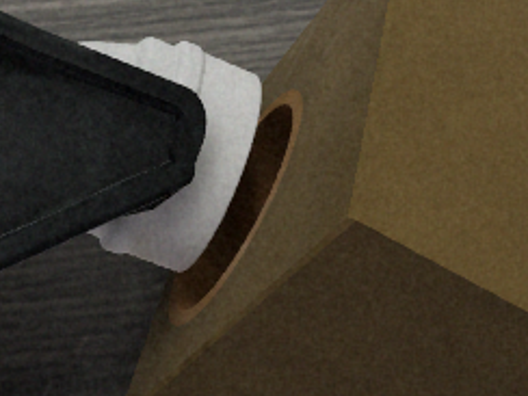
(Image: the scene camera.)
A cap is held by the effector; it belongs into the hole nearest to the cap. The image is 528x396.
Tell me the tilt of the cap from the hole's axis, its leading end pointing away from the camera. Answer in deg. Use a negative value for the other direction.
2
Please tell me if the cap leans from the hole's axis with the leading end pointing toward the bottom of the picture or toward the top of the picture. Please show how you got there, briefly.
Leading end at (215, 173)
10 mm back along its center line: (158, 150)
If it were straight, that would be at (160, 144)
The difference has a component of 7.1 px toward the bottom of the picture
At about 6.32 px/mm, that's 7.1 / 6.32 = 1.1 mm
Its back end leans asin(1.1 / 10) = 6° that way, so its leading end points toward the top of the picture
Answer: Up
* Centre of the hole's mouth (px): (231, 205)
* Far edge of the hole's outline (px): (212, 194)
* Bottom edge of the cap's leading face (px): (177, 270)
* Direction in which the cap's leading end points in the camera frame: [0.92, 0.36, 0.18]
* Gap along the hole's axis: 4.6 mm
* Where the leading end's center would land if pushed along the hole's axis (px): (240, 186)
